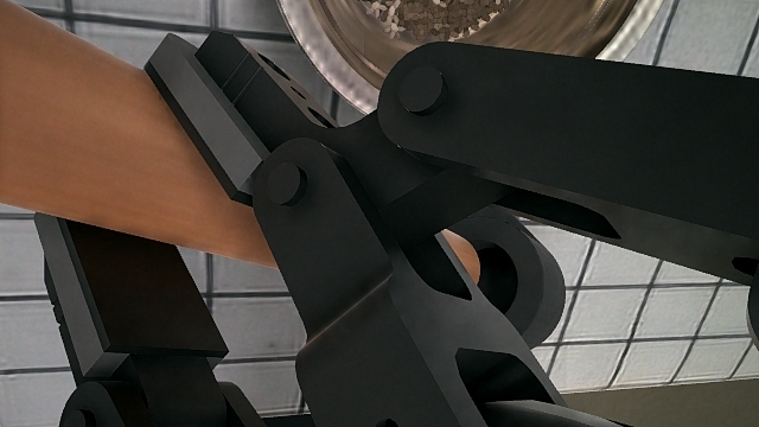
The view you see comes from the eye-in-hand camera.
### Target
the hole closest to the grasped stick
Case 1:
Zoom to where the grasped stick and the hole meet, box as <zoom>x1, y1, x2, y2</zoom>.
<zoom>340, 170, 540, 370</zoom>
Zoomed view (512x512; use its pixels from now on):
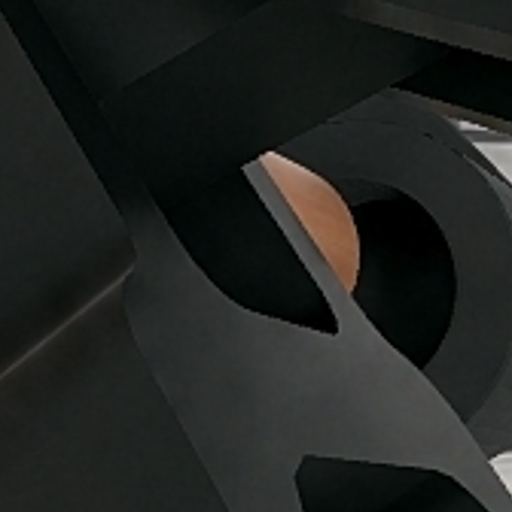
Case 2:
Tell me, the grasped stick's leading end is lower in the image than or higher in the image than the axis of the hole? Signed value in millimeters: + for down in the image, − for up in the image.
-0.2
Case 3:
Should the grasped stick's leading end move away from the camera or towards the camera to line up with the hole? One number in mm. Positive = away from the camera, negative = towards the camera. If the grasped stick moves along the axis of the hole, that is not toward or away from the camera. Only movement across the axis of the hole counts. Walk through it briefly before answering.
Leading end at [273, 260], hole at [346, 287]
Gap along the axis ≈ 8.1 mm
Pushed straight in, it lands at [297, 268]
Its miss has a component of 52.9 px away from the camera
Scale that way ≈ 6.62 px/mm
Offset = 52.9 / 6.62 = 8.0 mm
So: -8.0
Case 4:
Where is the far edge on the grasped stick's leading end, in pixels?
[195, 231]
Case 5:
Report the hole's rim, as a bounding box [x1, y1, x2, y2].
[244, 178, 456, 401]
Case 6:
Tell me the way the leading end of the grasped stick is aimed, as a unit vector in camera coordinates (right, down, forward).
[0.52, 0.24, 0.82]
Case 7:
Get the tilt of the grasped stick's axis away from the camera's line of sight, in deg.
26 degrees
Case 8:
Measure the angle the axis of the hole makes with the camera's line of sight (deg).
23 degrees
